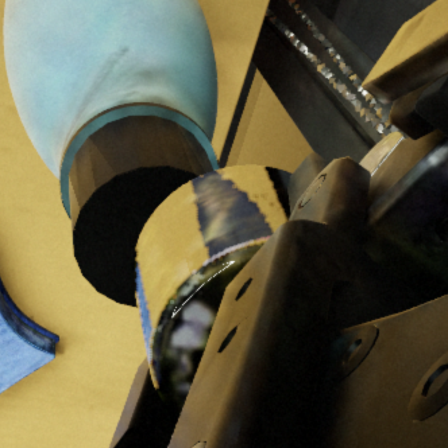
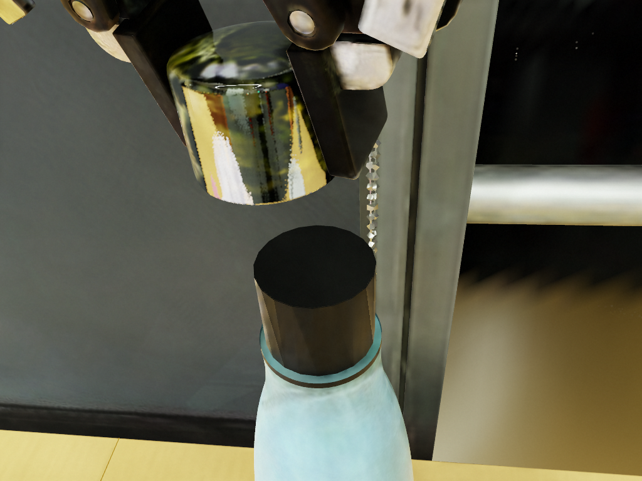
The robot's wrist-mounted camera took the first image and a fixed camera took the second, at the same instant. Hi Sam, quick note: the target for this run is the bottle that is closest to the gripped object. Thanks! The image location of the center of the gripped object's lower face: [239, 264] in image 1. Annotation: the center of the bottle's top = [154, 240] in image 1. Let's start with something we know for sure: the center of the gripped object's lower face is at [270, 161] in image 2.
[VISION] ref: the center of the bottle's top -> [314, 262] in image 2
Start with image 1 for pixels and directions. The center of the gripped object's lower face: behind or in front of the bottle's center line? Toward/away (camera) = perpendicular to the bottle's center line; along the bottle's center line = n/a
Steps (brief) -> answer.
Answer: Image 1: leading end at [239, 264], bottle at [154, 240]
Image 2: leading end at [270, 161], bottle at [314, 262]
Let g be the gap along the axis, d the offset away from image 1's camera, and s the offset to the right in image 1
s ≈ 14.2 mm
In image 1 it looks 7.8 mm out along the axis: 0.48 g + 0.87 d - 0.07 s = 7.8
In image 2 it looks 27.1 mm out along the axis: 0.74 g + 0.24 d + 0.62 s = 27.1
Solving: g = 26.1 mm, d = -4.3 mm
Final answer: In front
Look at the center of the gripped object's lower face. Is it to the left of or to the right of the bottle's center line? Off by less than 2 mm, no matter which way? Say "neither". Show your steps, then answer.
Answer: Leading end at [239, 264], bottle at [154, 240]
Gap along the axis ≈ 25.8 mm
Pushed straight on, it lands at [215, 203]
Its miss has a component of 69.3 px to the right
Scale that way ≈ 4.87 px/mm
Offset = 69.3 / 4.87 = 14.2 mm
Final answer: Right
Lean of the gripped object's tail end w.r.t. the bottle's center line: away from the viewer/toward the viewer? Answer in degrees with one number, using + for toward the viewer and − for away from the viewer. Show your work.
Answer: If it were straight, the gripped object would be seen about 32° from end-on
It's seen about 31° from end-on
Its tail end leans 32 - 31 = 1° toward the viewer, so its leading end points away from the viewer
Final answer: 1
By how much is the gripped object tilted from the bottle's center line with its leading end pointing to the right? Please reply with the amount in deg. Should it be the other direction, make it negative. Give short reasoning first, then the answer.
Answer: Leading end at [239, 264]
10 mm back along its center line: [251, 292]
If it were straight, that would be at [251, 293]
The difference has a component of 0.1 px to the right
At about 5.86 px/mm, that's 0.1 / 5.86 = 0.0 mm
Its tail end leans asin(0.0 / 10) = 0° that way
Final answer: 0
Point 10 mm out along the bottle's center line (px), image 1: [160, 264]
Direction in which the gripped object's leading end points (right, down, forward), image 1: [-0.15, -0.50, 0.85]
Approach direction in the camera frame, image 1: [-0.15, -0.51, 0.84]
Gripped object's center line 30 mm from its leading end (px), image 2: [252, 46]
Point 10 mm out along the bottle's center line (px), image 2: [311, 234]
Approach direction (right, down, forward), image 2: [0.06, 0.77, 0.64]
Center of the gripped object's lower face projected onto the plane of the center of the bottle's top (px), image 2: [281, 238]
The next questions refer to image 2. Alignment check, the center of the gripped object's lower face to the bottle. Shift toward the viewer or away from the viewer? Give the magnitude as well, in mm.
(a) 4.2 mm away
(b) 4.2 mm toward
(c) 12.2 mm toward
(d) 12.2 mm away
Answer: c
